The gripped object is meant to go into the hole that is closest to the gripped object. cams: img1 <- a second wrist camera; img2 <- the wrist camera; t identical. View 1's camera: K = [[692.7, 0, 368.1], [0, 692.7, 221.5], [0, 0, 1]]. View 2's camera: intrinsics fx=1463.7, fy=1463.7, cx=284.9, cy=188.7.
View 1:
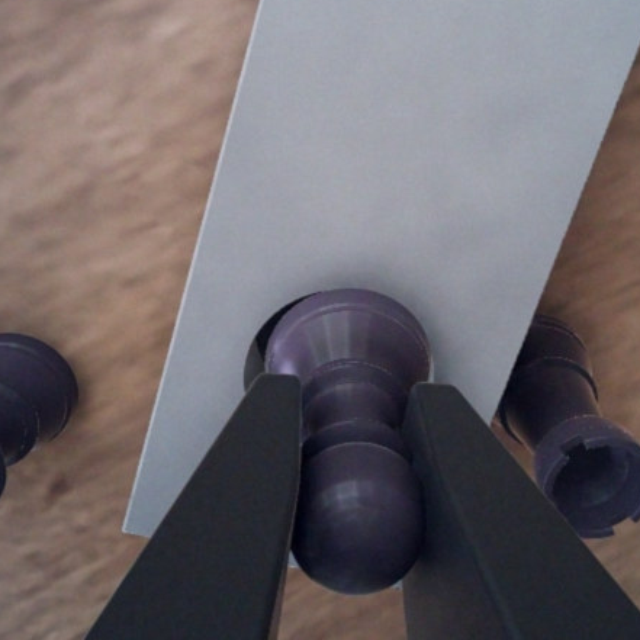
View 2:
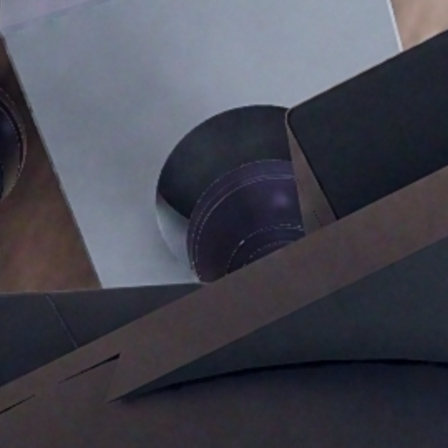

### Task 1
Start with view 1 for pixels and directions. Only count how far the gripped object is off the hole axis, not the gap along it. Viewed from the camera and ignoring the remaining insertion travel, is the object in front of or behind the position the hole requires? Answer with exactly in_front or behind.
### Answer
in_front
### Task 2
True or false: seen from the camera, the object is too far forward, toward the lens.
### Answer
True
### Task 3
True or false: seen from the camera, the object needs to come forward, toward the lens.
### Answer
False
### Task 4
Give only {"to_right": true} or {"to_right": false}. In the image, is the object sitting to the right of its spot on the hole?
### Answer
{"to_right": true}
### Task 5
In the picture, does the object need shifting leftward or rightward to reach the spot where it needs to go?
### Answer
It needs shifting leftward.
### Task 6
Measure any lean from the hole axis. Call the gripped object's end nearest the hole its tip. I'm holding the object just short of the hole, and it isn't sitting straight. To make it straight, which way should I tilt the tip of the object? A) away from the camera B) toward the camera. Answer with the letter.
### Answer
A
